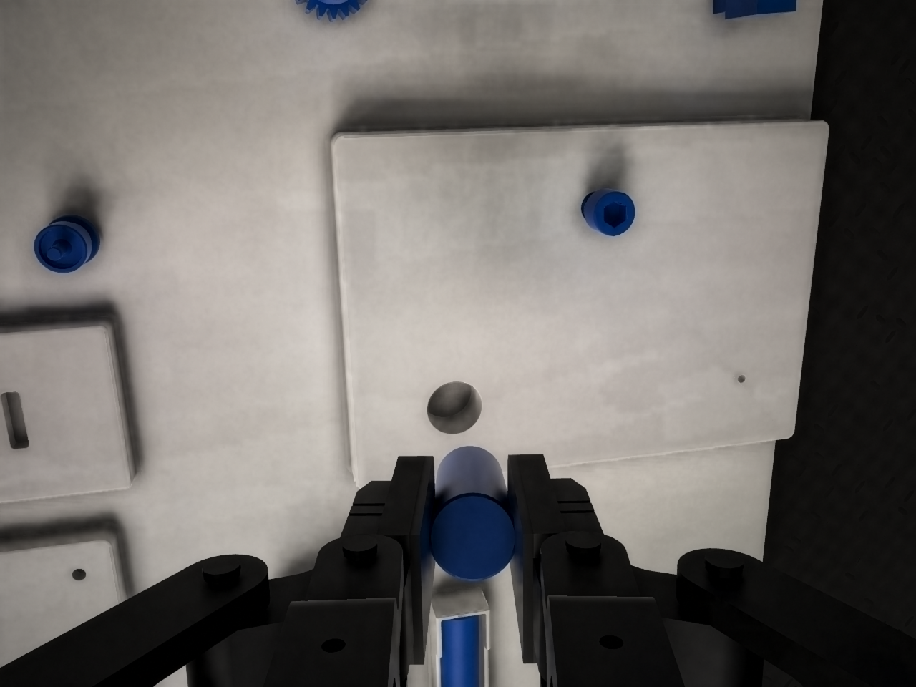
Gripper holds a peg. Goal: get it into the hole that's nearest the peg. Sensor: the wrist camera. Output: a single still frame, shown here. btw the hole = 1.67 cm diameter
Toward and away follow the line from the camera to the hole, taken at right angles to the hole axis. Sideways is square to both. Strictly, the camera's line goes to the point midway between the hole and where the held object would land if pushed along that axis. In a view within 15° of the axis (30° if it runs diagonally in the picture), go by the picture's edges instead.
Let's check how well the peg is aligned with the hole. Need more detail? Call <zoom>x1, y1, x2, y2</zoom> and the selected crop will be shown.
<zoom>250, 247, 690, 687</zoom>
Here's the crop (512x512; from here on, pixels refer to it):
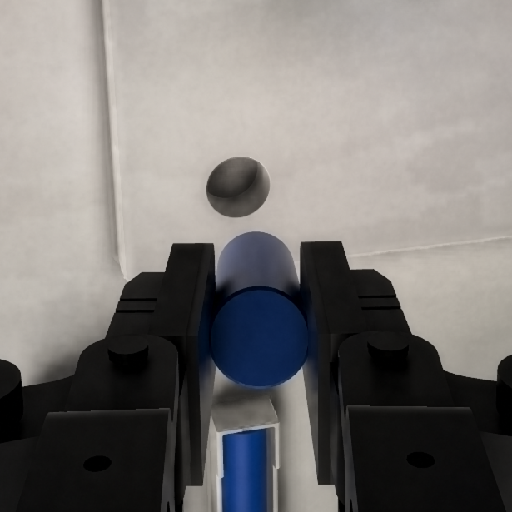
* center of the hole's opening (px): (238, 187)
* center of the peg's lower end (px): (255, 269)
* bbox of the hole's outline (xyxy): [206, 156, 269, 217]
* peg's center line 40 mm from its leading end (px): (258, 322)
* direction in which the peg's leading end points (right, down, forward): [0.00, -0.04, 1.00]
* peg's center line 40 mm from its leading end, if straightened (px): (313, 378)
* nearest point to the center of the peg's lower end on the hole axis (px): (295, 283)
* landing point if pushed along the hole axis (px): (206, 175)
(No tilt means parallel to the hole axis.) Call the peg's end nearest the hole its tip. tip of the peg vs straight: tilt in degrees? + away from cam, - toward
+19°
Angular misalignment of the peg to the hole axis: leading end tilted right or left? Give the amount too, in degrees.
right, 5°
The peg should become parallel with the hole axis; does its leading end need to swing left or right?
left
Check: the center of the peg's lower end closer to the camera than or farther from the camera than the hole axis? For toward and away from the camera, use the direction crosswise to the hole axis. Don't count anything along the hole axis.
closer
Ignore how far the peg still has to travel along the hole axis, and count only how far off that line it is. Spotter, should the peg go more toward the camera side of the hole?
No
